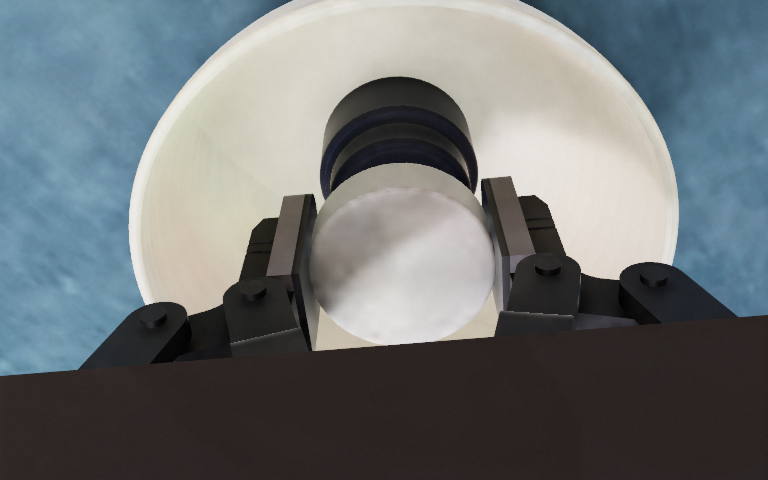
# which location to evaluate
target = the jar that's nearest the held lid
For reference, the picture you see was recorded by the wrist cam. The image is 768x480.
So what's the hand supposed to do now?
Swing the held lid's rear end 5 degrees away from the camera, pivoting on its leading end. Then slide it straight on.

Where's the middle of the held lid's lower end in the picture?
(401, 242)

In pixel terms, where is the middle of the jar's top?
(401, 205)

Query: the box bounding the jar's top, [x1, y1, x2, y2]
[330, 143, 471, 262]

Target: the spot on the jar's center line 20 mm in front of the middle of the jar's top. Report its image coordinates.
(404, 253)

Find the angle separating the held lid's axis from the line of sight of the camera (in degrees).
30

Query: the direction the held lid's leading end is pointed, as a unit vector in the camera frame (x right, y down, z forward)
[-0.01, -0.49, 0.87]

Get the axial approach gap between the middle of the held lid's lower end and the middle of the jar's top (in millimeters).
15.3

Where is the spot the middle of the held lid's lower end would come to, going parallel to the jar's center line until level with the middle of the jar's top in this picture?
(398, 206)

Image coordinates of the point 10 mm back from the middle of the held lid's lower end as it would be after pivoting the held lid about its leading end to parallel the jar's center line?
(403, 268)
